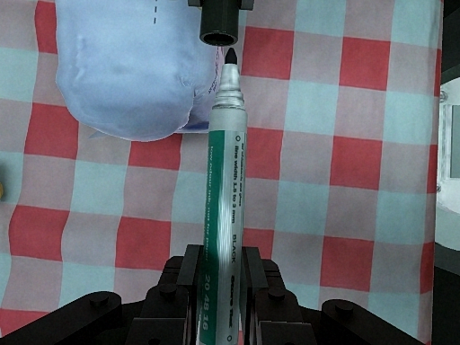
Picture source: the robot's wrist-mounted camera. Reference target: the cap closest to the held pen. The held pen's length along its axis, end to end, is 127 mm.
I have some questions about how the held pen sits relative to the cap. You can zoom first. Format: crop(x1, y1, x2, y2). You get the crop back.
crop(180, 0, 290, 110)
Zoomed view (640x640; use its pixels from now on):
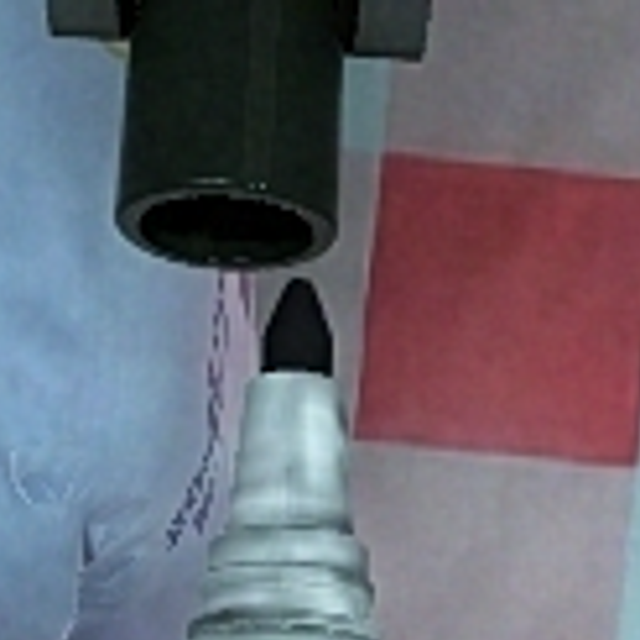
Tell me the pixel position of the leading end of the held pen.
(300, 281)
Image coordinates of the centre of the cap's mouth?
(226, 231)
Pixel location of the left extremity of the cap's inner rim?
(138, 225)
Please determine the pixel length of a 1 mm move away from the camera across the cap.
5.2
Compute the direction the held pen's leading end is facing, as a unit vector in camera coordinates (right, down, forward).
[0.04, -1.00, 0.04]
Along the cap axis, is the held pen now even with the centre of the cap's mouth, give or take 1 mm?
no
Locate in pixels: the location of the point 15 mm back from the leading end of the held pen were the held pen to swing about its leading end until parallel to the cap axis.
(289, 491)
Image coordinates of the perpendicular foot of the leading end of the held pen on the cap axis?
(223, 287)
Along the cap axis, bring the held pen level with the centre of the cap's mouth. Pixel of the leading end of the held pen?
(303, 225)
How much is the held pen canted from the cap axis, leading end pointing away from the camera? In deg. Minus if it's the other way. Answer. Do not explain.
1
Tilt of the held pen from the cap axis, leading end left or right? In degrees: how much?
1° left
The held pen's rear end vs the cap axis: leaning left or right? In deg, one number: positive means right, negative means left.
1
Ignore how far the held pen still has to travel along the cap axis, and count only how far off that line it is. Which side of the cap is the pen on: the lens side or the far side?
the lens side
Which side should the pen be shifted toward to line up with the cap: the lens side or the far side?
the far side
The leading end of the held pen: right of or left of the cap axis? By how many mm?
5.5 mm right
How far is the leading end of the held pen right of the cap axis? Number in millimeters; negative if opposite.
5.5
